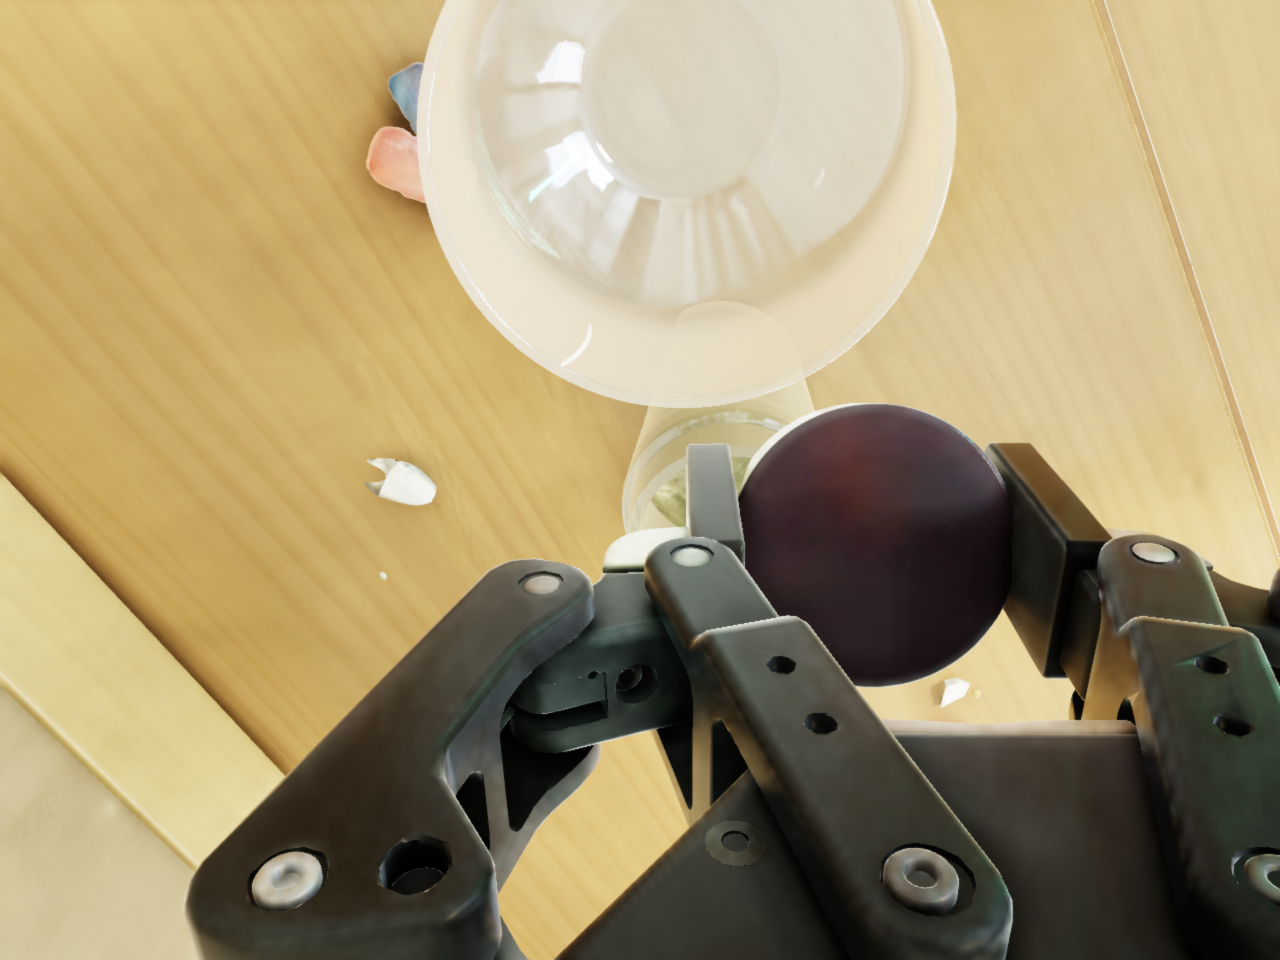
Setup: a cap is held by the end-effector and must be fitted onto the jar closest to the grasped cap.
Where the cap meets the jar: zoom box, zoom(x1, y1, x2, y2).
zoom(510, 100, 1250, 840)
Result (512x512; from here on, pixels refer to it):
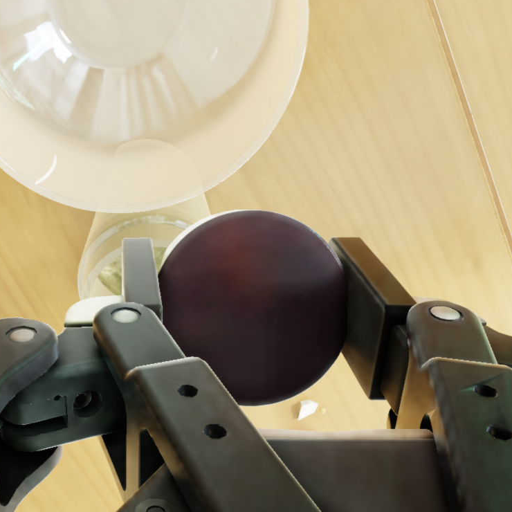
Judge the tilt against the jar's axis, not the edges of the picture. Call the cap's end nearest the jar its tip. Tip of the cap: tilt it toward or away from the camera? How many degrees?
Toward, 21.4°
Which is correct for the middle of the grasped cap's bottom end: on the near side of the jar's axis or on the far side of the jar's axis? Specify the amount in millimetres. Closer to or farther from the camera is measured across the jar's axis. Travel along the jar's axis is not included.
near side, 3.6 mm
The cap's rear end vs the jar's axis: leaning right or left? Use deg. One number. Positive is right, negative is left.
5.4
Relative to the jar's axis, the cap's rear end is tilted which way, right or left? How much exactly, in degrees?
right, 5.4°
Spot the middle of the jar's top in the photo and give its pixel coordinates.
(154, 306)
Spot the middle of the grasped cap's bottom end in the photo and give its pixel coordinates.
(241, 302)
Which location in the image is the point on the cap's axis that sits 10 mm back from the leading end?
(250, 308)
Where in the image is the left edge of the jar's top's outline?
(82, 319)
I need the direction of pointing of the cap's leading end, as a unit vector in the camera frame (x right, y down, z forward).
[0.03, -0.07, 1.00]
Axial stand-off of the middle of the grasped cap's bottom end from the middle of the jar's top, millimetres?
12.1 mm
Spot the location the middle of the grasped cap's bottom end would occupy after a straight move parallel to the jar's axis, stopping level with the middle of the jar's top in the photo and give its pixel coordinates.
(234, 279)
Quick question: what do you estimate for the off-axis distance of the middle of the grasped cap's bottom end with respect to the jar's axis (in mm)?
21.6 mm
